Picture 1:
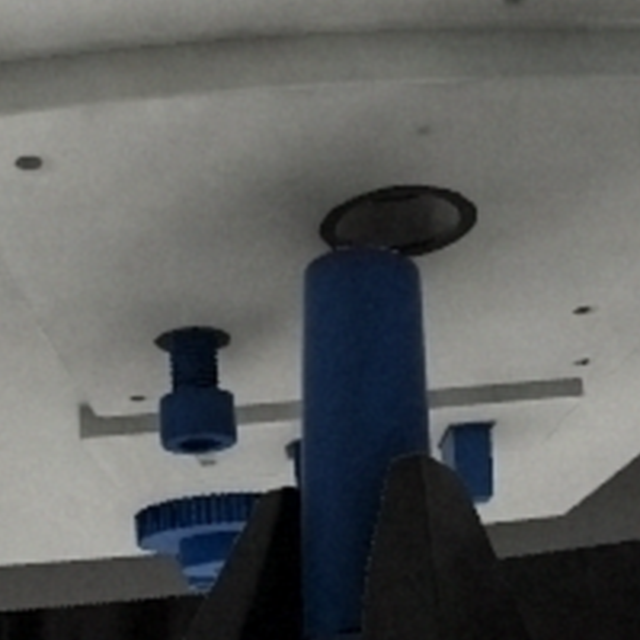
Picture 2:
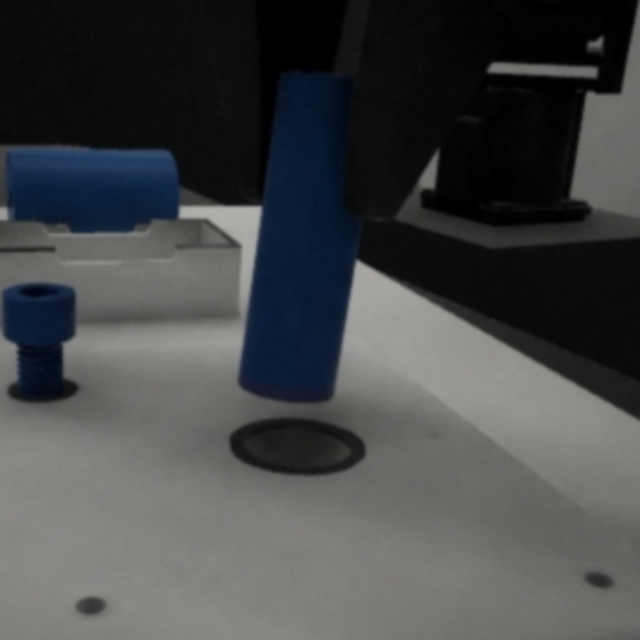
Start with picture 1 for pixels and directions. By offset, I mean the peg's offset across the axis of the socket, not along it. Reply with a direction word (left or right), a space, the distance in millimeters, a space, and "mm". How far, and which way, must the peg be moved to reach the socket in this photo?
right 5.8 mm
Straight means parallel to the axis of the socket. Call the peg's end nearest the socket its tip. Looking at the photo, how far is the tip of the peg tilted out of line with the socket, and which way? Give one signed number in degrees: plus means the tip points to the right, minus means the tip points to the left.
5°
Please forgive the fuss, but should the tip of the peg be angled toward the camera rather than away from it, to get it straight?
Yes
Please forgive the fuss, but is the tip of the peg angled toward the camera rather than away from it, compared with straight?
No
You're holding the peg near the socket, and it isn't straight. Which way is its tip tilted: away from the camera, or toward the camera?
away
